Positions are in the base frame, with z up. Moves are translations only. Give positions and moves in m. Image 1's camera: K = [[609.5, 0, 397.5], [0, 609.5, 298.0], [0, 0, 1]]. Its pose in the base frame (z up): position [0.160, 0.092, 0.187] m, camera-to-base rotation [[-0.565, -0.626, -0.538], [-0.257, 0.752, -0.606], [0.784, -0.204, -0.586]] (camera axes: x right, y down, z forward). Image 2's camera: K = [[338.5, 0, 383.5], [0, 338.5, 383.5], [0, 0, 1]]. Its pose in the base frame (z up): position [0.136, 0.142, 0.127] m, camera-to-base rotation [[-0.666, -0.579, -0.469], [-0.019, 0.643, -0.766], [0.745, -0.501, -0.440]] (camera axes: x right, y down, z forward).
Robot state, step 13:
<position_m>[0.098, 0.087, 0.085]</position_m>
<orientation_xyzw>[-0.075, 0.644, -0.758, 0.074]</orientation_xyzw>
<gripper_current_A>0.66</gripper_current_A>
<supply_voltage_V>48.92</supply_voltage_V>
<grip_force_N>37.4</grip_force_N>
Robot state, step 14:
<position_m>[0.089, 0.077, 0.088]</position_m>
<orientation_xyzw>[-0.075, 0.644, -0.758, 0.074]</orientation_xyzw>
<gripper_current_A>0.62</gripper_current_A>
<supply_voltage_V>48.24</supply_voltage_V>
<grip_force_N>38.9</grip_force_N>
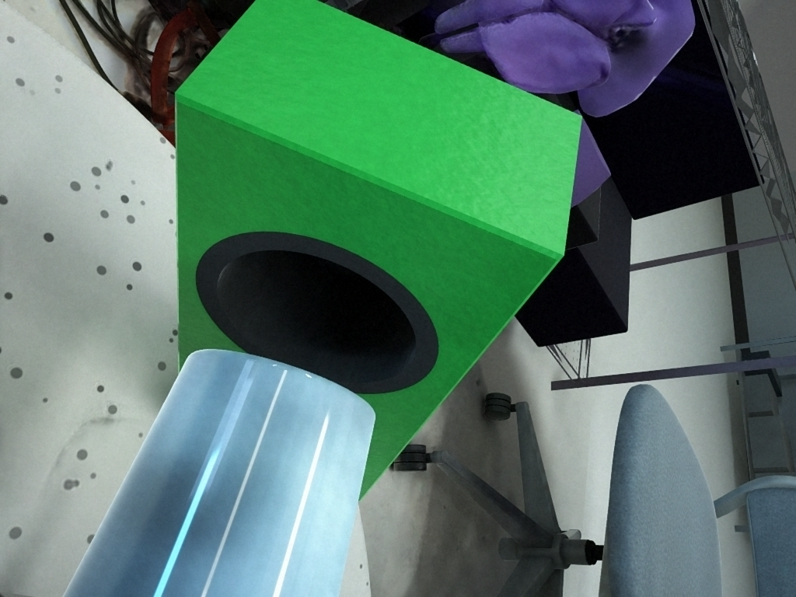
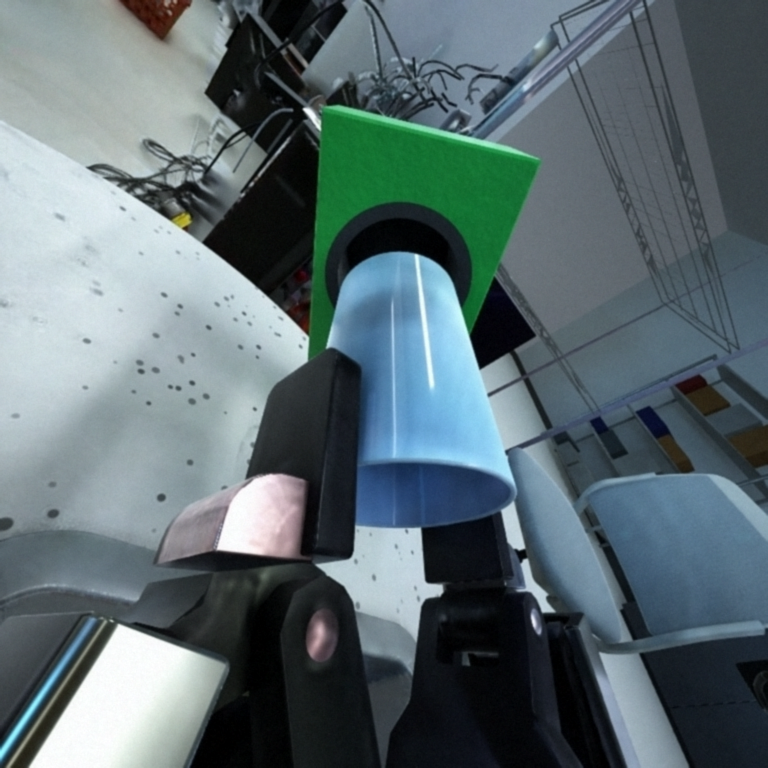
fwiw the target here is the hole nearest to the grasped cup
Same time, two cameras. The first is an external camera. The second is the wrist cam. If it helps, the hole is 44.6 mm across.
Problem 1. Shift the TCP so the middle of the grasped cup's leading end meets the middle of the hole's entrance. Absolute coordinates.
[0.088, 0.061, 0.088]
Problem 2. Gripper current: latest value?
0.62 A
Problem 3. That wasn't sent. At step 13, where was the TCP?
[0.098, 0.087, 0.085]
